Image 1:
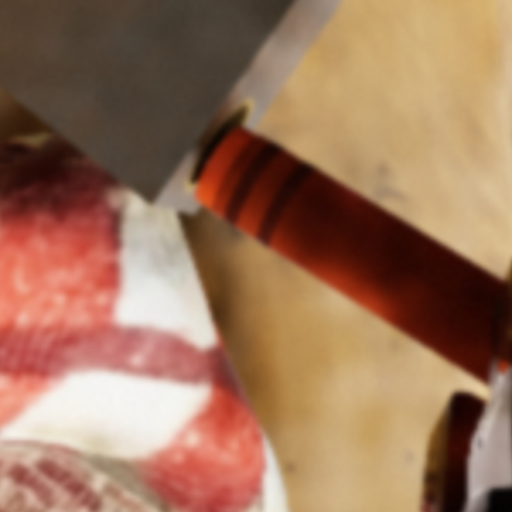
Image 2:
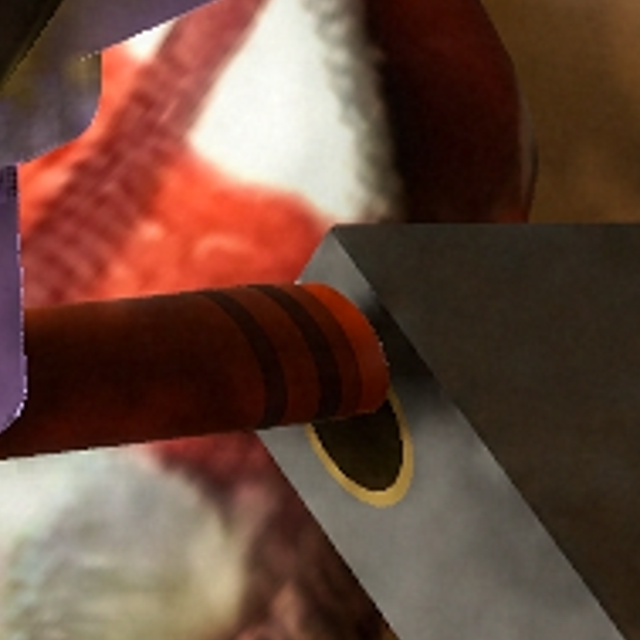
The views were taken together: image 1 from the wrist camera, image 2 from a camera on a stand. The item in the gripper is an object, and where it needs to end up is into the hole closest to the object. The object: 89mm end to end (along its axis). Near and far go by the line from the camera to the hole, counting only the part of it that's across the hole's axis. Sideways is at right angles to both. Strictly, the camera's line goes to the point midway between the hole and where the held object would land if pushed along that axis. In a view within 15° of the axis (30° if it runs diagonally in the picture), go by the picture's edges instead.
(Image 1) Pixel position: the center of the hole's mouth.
[219, 144]
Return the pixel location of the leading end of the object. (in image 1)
[216, 161]
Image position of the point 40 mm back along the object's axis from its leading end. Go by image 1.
[474, 319]
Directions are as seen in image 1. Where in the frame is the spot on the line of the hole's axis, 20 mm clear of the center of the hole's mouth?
[333, 230]
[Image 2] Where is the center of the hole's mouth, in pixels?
[351, 415]
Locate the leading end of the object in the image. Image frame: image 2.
[344, 346]
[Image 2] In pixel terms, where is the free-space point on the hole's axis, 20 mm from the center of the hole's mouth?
[131, 422]
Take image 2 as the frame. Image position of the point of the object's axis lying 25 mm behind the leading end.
[82, 375]
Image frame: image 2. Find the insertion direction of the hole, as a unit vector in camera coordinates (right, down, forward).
[0.77, -0.03, 0.64]
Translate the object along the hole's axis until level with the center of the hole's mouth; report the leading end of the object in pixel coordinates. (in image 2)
[376, 346]
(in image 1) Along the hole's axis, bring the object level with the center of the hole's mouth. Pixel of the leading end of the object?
[200, 148]
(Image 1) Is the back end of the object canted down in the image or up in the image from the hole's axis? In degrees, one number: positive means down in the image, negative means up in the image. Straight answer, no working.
-5
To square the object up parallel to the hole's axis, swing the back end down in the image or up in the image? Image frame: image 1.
Down
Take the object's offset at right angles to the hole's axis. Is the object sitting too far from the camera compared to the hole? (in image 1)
No
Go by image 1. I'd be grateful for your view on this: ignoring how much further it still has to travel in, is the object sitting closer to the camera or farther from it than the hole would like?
closer
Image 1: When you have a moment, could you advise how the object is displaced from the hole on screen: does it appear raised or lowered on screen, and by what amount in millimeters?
Lowered, 2 mm
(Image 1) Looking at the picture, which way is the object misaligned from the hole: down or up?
Down
